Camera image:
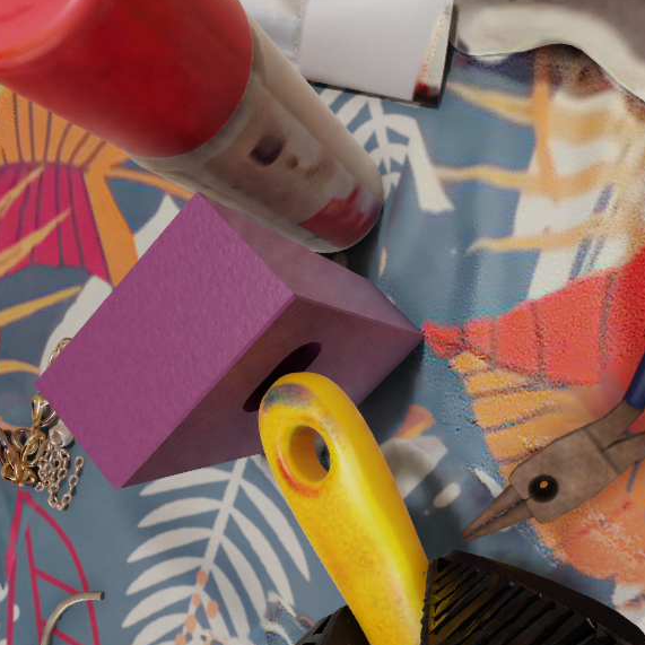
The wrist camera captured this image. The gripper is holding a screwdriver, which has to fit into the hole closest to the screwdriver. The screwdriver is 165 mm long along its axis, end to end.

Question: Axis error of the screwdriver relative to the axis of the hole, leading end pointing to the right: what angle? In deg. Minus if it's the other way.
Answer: 15
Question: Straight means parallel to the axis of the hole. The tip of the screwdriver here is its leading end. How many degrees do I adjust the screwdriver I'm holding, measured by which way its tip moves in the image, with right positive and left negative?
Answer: -15°
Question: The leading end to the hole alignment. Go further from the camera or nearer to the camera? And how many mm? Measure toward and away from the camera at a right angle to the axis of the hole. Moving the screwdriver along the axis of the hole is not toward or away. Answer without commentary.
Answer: 10 mm further
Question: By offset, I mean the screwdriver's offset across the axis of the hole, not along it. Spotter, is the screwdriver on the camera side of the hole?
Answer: Yes
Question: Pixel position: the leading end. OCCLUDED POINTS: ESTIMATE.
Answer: x=283, y=376
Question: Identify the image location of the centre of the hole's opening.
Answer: x=283, y=377
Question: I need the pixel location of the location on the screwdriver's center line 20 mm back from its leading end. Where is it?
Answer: x=331, y=470
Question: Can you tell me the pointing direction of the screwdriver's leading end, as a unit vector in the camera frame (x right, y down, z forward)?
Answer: [-0.46, -0.85, 0.26]
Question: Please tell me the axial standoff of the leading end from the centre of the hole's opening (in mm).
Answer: 3
